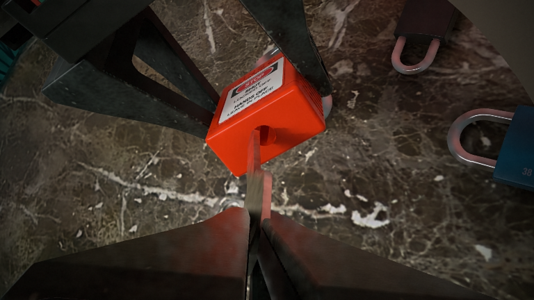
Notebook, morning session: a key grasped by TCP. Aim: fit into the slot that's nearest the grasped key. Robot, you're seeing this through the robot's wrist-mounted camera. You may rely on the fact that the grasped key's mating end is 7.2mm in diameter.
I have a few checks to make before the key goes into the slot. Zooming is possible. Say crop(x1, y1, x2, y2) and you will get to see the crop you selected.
crop(180, 80, 290, 190)
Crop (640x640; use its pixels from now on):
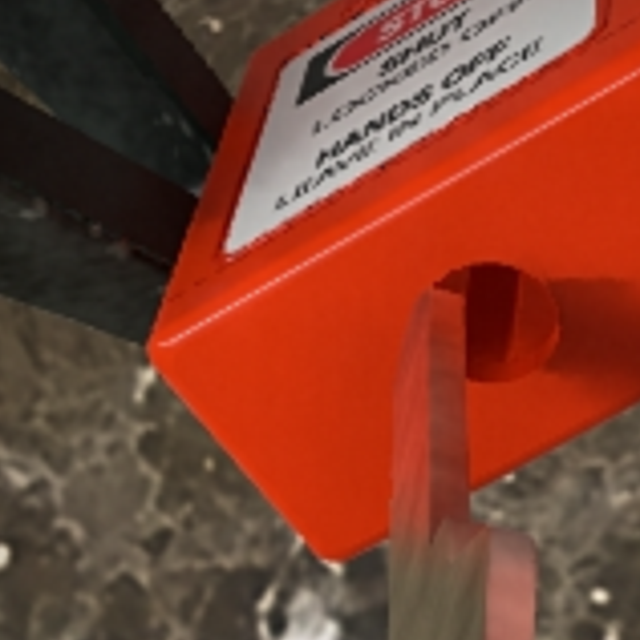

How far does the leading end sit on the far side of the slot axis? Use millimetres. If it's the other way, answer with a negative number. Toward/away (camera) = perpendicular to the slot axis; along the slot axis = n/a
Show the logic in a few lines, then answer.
Leading end at [427, 319], slot at [490, 323]
Gap along the axis ≈ 3.5 mm
Pushed straight in, it lands at [432, 290]
Its miss has a component of 24.8 px closer to the camera
Scale that way ≈ 14.55 px/mm
Offset = 24.8 / 14.55 = 1.7 mm
Answer: -1.7

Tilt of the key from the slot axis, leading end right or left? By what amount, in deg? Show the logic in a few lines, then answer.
Leading end at [427, 319]
30 mm back along its center line: [429, 624]
If it were straight, that would be at [378, 627]
The difference has a component of 50.3 px right
At about 21.05 px/mm, that's 50.3 / 21.05 = 2.4 mm
Its back end leans asin(2.4 / 30) = 5° that way, so its leading end points left
Answer: 5° left
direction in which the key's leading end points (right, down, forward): [-0.03, -0.52, 0.86]
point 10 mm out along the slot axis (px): [480, 410]
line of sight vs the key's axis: 29°
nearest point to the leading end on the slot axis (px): [486, 353]
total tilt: 5°
